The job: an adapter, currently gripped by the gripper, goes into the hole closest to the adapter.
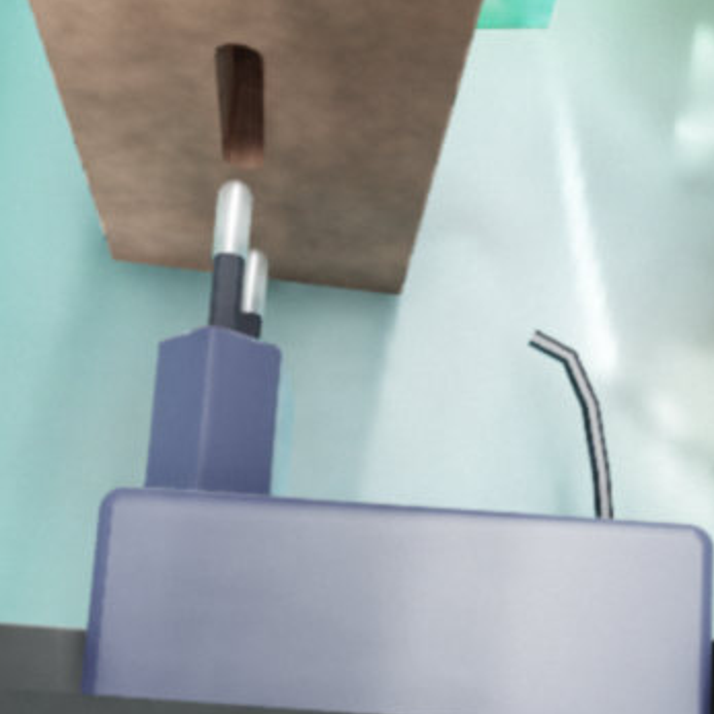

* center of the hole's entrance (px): [241, 112]
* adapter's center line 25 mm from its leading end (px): [228, 419]
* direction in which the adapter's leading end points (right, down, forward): [0.07, -0.99, 0.12]
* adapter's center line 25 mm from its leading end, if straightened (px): [220, 413]
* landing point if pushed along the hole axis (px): [257, 135]
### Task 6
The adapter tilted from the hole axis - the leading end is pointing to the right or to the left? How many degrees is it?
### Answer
2 degrees left
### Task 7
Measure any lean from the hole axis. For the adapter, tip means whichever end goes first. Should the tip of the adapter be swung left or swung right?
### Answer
It should be swung right.
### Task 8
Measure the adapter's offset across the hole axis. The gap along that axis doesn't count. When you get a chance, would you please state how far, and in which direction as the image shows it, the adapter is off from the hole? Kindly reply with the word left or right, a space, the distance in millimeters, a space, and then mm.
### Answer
right 2 mm
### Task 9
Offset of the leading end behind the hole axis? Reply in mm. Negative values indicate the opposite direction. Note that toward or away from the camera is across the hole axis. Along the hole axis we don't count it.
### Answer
4
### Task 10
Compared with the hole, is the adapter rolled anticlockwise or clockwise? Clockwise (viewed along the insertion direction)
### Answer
anticlockwise
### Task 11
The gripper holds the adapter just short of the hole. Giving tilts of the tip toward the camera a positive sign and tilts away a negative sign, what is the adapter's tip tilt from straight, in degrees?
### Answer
+5°
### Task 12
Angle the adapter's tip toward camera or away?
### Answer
away
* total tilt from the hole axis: 5 degrees
